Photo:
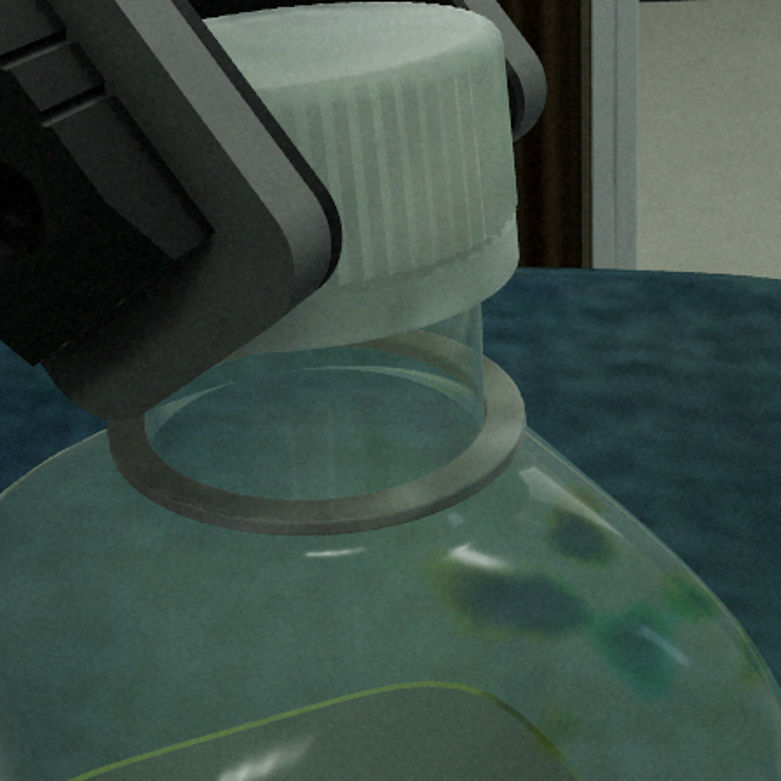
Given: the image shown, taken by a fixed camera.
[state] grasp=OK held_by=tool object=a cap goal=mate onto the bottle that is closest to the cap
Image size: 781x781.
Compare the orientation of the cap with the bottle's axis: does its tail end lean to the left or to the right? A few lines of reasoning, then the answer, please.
Leading end at (299, 272)
10 mm back along its center line: (285, 143)
If it were straight, that would be at (290, 146)
The difference has a component of 5.3 px to the left
At about 13.8 px/mm, that's 5.3 / 13.8 = 0.4 mm
Its tail end leans asin(0.4 / 10) = 2° that way, so its leading end points to the right
Answer: Left
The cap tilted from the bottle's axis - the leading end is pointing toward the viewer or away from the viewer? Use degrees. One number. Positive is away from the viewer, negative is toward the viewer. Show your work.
If it were straight, the cap would be seen about 66° from end-on
It's seen about 71° from end-on
Its tail end leans 71 - 66 = 5° away from the viewer, so its leading end points toward the viewer
Answer: -5
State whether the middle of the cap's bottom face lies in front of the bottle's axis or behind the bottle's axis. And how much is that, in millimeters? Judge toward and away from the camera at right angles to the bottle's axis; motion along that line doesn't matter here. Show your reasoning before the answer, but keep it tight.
Leading end at (299, 272), bottle at (312, 408)
Gap along the axis ≈ 11.5 mm
Pushed straight on, it lands at (309, 408)
Its miss has a component of 0.1 px away from the viewer
Scale that way ≈ 6.26 px/mm
Offset = 0.1 / 6.26 = 0.0 mm
Answer: 0.0 mm
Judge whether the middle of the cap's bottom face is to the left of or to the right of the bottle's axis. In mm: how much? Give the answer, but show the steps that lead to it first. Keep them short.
Leading end at (299, 272), bottle at (312, 408)
Gap along the axis ≈ 11.5 mm
Pushed straight on, it lands at (309, 408)
Its miss has a component of 2.9 px to the left
Scale that way ≈ 13.04 px/mm
Offset = 2.9 / 13.04 = 0.2 mm
Answer: Left, 0.2 mm
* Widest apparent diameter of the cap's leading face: 430 px
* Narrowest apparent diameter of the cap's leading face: 142 px
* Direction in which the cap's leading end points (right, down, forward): [0.14, 0.96, 0.26]
